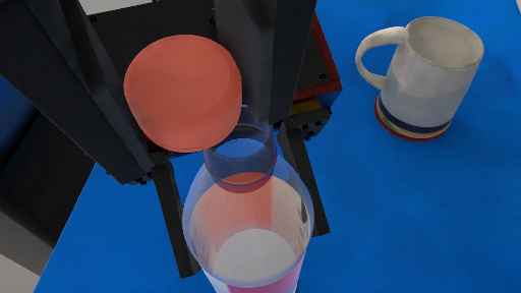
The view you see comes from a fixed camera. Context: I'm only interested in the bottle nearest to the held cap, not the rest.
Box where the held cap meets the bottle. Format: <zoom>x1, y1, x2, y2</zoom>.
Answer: <zoom>110, 0, 370, 260</zoom>
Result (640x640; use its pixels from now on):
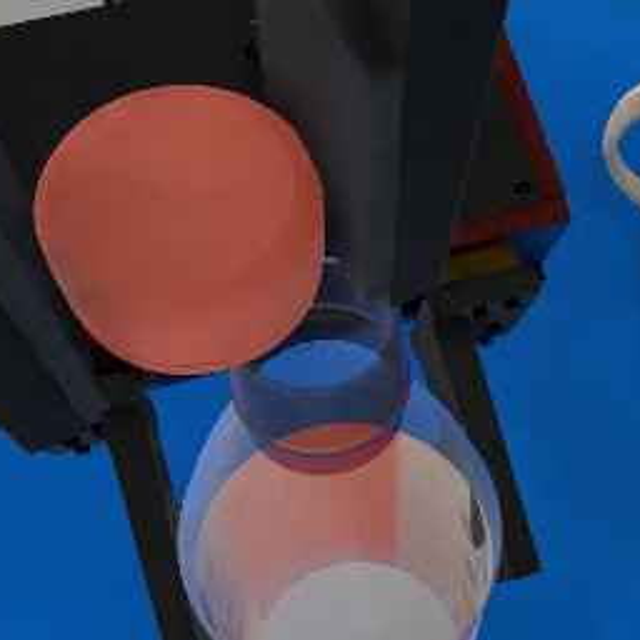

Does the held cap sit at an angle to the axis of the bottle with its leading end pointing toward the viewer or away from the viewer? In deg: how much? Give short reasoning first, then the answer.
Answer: Leading end at x=196, y=263
10 mm back along its center line: x=183, y=214
If it were straight, that would be at x=179, y=202
The difference has a component of 11.9 px toward the viewer
At about 6.57 px/mm, that's 11.9 / 6.57 = 1.8 mm
Its top leans asin(1.8 / 10) = 10° that way, so its leading end points away from the viewer
Answer: Away, 10°

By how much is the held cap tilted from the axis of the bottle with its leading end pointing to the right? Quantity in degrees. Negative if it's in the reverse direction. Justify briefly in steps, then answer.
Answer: Leading end at x=196, y=263
10 mm back along its center line: x=183, y=214
If it were straight, that would be at x=179, y=202
The difference has a component of 2.2 px to the right
At about 9.38 px/mm, that's 2.2 / 9.38 = 0.2 mm
Its top leans asin(0.2 / 10) = 1° that way, so its leading end points to the left
Answer: -1

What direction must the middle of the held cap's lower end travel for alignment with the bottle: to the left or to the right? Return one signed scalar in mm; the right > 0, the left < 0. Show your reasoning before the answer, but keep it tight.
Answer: Leading end at x=196, y=263, bottle at x=313, y=322
Gap along the axis ≈ 24.4 mm
Pushed straight on, it lands at x=230, y=378
Its miss has a component of 93.4 px to the left
Scale that way ≈ 7.09 px/mm
Offset = 93.4 / 7.09 = 13.2 mm
Answer: 13.2

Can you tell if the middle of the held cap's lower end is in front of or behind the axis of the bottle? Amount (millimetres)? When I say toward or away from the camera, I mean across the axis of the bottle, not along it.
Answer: In front, 6.7 mm
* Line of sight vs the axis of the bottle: 38°
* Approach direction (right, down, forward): [0.04, 0.57, 0.82]
